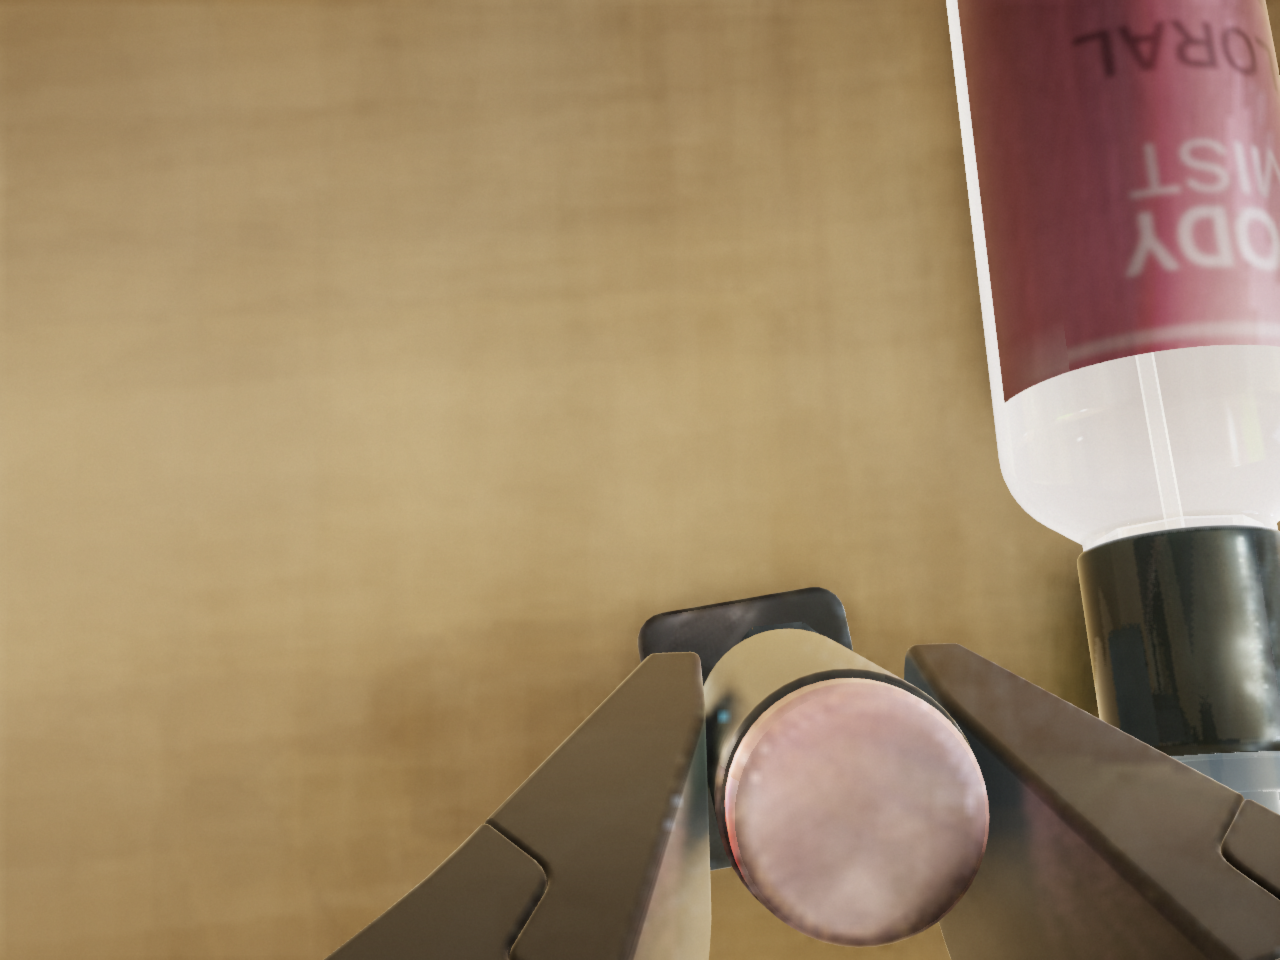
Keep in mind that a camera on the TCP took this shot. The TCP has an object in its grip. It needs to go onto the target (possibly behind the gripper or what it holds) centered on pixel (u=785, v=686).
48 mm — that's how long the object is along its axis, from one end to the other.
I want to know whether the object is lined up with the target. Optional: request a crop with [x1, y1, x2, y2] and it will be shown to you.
[500, 490, 920, 910]
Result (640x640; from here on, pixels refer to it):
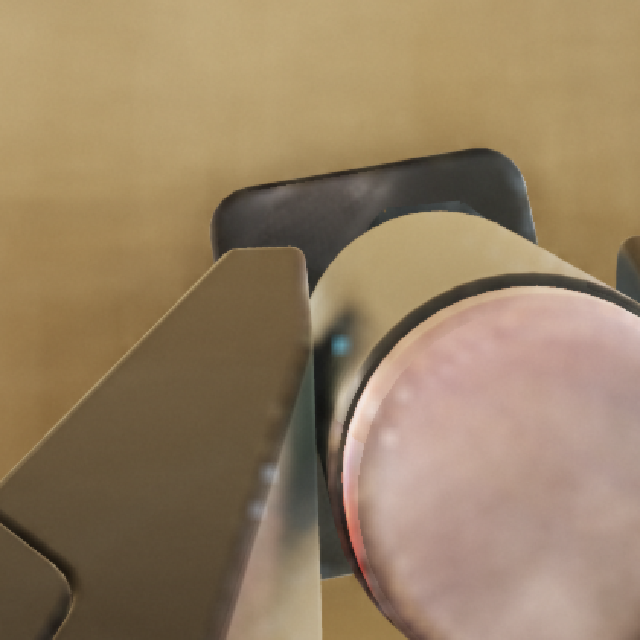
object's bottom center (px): (440, 352)
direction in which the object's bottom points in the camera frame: [0.02, 0.06, 1.00]
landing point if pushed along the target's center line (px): (437, 355)
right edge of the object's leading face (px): (581, 351)
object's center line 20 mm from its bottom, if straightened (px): (472, 315)
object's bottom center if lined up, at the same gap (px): (437, 295)
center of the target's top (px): (434, 299)
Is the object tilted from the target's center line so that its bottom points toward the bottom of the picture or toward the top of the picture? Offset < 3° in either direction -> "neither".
up
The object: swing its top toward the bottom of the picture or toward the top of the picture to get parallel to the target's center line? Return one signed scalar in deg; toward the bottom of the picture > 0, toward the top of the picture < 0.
-12
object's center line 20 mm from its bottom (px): (474, 398)
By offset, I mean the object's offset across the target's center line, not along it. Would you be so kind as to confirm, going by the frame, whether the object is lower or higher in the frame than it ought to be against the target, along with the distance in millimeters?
Lower, 3.5 mm
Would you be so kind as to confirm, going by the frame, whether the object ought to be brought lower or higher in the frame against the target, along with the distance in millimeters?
Higher, 3.5 mm
